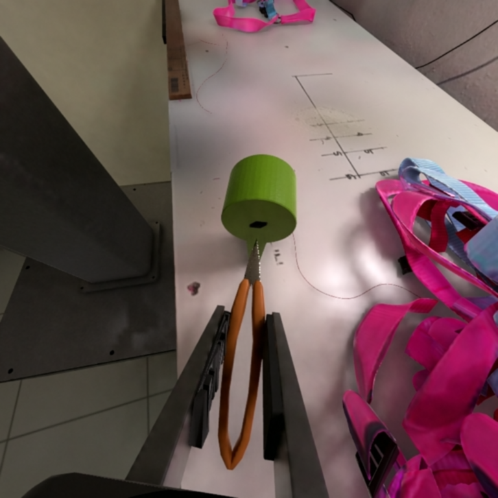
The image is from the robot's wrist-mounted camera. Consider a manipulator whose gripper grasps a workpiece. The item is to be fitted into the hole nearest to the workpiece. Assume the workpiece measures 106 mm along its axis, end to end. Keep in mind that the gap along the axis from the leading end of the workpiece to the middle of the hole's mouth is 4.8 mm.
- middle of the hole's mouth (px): (258, 224)
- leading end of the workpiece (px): (256, 238)
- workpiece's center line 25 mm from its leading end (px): (252, 278)
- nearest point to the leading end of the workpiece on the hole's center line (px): (257, 231)
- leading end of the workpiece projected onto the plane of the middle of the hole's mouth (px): (257, 232)
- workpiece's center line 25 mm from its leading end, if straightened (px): (252, 276)
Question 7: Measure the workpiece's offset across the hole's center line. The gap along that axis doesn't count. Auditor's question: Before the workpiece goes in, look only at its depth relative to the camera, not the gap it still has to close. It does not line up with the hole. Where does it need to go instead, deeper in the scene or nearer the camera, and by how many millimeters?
Nearer the camera, 8.1 mm
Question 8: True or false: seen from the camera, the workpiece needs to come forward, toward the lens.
True
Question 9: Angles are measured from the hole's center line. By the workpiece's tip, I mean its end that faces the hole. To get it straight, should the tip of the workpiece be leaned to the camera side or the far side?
Lean it 6° to the far side.
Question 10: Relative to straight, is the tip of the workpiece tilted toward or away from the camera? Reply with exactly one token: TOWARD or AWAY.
TOWARD
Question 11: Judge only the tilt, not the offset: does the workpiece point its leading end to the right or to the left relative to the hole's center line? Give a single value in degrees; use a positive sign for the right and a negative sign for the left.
0
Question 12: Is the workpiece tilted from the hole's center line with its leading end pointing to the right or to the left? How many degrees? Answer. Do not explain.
0°
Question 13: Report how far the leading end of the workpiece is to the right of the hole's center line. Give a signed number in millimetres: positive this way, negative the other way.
-0.1
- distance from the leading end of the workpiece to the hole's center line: 8.1 mm
